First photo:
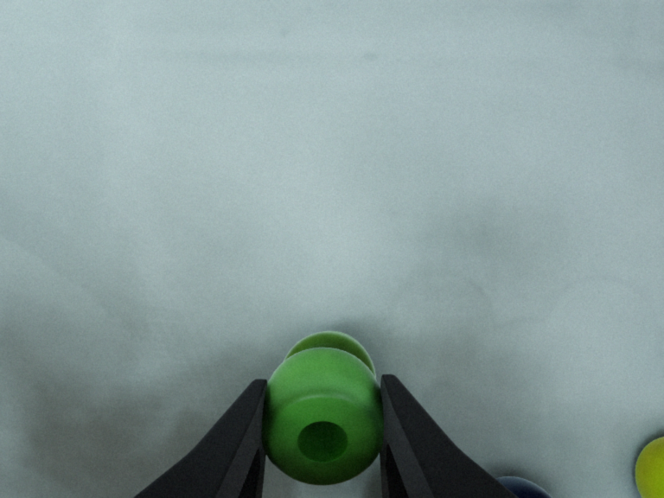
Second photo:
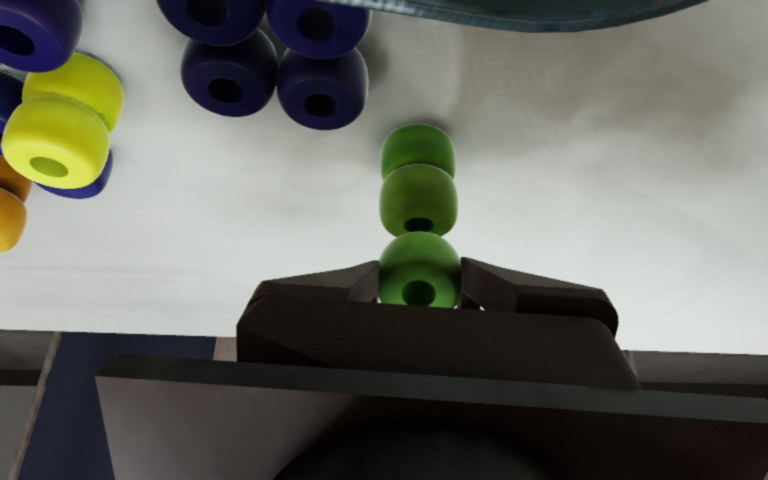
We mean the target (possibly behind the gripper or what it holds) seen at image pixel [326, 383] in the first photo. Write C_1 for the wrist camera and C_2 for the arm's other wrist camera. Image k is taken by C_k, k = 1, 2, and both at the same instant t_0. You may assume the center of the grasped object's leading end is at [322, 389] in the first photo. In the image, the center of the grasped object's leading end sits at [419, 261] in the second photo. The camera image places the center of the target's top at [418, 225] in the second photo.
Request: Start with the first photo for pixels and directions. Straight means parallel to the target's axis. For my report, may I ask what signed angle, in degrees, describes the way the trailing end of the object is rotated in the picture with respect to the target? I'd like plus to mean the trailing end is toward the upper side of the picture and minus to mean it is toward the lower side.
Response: -29°
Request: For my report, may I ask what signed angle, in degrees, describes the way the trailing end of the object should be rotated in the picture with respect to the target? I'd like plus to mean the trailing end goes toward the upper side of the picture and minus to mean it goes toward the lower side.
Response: +29°
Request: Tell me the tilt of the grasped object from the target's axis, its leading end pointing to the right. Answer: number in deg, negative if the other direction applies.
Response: -3
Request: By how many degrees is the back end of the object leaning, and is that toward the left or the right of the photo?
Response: 3°, toward the right.
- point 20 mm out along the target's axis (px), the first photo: [322, 391]
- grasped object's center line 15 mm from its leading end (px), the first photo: [322, 431]
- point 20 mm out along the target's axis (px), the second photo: [419, 276]
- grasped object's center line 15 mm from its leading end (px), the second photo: [418, 287]
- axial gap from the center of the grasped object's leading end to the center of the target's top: 14 mm
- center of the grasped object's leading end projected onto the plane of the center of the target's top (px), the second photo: [419, 225]
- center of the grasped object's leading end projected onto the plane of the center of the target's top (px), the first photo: [325, 384]
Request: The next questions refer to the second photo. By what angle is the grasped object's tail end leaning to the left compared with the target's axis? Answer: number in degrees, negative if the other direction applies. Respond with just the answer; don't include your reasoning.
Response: 1
